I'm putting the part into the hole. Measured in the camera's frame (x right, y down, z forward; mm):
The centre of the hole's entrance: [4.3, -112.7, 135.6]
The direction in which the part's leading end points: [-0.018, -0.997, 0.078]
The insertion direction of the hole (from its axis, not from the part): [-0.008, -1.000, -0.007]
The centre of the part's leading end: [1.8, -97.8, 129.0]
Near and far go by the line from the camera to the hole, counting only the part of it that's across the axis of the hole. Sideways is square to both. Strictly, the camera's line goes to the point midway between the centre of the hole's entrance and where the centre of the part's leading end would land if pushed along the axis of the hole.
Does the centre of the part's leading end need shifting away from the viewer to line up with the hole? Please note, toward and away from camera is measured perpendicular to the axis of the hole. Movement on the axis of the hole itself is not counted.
Yes
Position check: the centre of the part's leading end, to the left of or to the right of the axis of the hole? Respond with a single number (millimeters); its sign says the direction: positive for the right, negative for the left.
-2.4
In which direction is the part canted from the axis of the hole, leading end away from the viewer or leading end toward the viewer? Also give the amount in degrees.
4.9° away
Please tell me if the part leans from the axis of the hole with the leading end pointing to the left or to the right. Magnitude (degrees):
0.7° left
